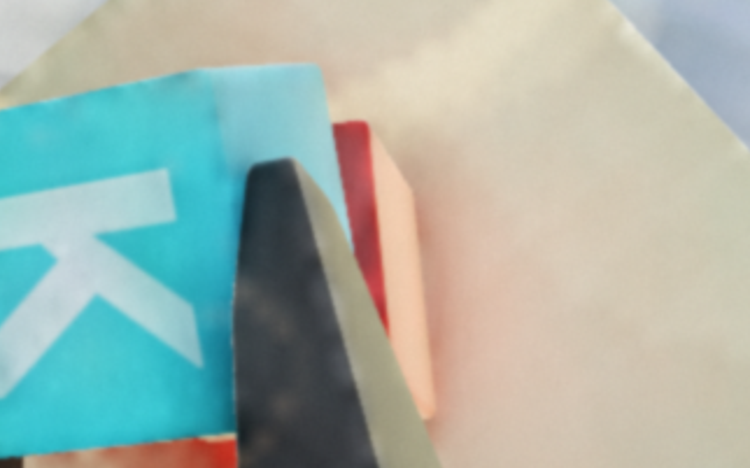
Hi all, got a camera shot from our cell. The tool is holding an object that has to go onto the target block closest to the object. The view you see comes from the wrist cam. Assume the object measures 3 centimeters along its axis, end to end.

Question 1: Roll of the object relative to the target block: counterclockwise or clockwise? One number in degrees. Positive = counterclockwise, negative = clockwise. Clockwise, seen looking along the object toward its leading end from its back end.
-0.3

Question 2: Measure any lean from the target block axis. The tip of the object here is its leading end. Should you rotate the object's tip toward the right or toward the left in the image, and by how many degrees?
Toward the left, 5.9°

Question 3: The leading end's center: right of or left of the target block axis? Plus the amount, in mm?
0 mm

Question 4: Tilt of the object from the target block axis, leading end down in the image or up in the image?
Up

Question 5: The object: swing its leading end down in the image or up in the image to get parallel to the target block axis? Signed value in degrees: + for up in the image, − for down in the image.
-19.8

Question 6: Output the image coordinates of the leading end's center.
(211, 232)

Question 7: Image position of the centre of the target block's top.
(245, 265)

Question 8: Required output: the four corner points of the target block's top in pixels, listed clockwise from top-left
(108, 157), (366, 113), (395, 383), (124, 416)

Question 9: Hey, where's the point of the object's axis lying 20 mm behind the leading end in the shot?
(129, 259)

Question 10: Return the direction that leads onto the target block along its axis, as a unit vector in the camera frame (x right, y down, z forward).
[0.31, 0.21, 0.93]

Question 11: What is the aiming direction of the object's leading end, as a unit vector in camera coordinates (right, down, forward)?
[0.38, -0.14, 0.91]

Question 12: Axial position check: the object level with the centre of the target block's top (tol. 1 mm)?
No

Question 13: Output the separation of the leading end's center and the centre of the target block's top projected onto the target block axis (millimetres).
14

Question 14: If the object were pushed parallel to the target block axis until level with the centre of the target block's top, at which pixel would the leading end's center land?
(248, 262)

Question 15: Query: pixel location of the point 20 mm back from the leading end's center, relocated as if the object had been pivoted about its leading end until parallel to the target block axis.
(146, 179)
